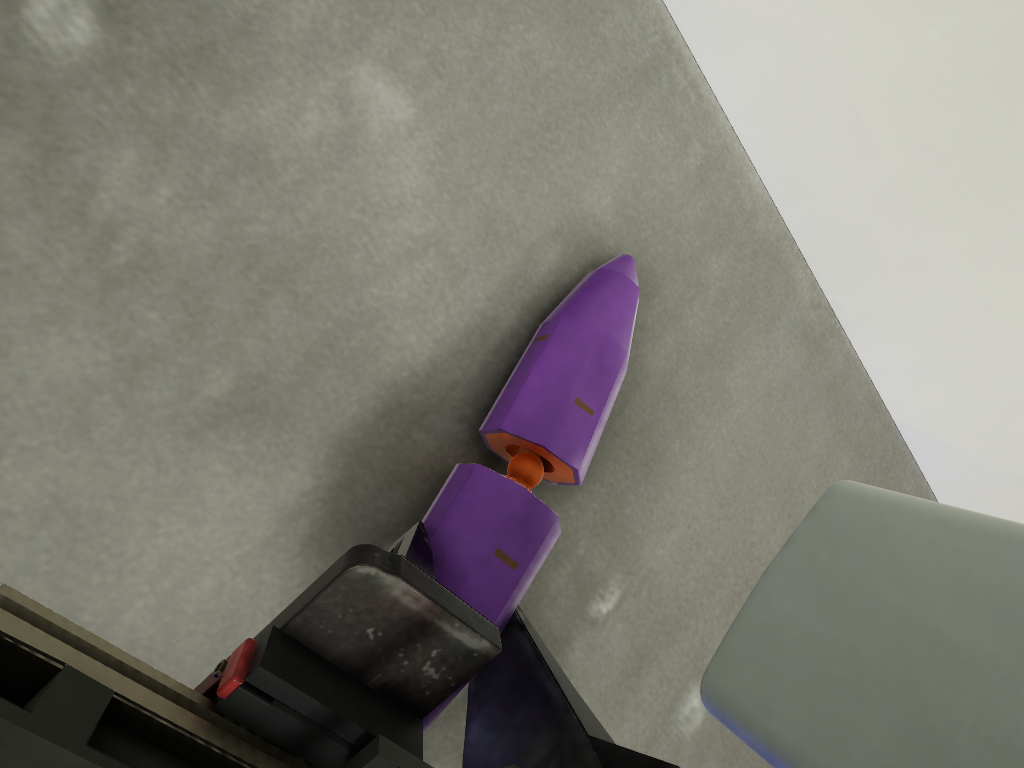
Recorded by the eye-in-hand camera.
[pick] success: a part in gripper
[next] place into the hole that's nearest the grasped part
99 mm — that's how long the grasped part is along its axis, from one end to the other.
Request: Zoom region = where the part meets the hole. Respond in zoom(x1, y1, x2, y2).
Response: zoom(420, 350, 620, 550)
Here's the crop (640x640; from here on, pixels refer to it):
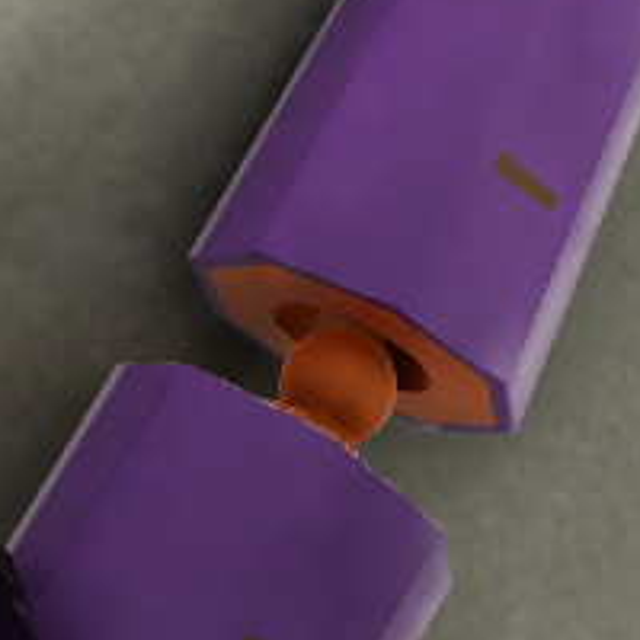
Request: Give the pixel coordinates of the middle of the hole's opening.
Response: (351, 347)
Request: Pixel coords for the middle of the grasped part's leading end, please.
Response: (366, 338)
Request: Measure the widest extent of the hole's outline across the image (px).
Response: 170 px
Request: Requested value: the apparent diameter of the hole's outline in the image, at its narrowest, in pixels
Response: 46 px
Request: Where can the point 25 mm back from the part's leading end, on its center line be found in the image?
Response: (229, 565)
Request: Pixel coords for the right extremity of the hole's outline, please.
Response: (428, 385)
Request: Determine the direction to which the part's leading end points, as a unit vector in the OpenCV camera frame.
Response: [0.51, -0.77, 0.40]
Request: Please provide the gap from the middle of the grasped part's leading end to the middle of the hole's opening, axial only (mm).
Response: 0.6 mm
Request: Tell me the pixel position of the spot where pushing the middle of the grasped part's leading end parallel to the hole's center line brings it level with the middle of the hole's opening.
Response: (369, 333)
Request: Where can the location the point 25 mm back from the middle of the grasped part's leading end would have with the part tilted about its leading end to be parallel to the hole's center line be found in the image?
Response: (248, 578)
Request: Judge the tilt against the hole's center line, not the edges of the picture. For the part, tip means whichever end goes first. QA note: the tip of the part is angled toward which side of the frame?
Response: Right
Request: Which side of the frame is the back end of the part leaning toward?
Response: Left
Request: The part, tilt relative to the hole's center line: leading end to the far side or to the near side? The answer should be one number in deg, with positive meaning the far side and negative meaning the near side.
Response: 3
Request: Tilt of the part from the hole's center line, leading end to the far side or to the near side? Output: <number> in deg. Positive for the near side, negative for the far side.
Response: -3
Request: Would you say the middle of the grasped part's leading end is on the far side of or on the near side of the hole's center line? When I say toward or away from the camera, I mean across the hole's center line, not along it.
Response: Near side
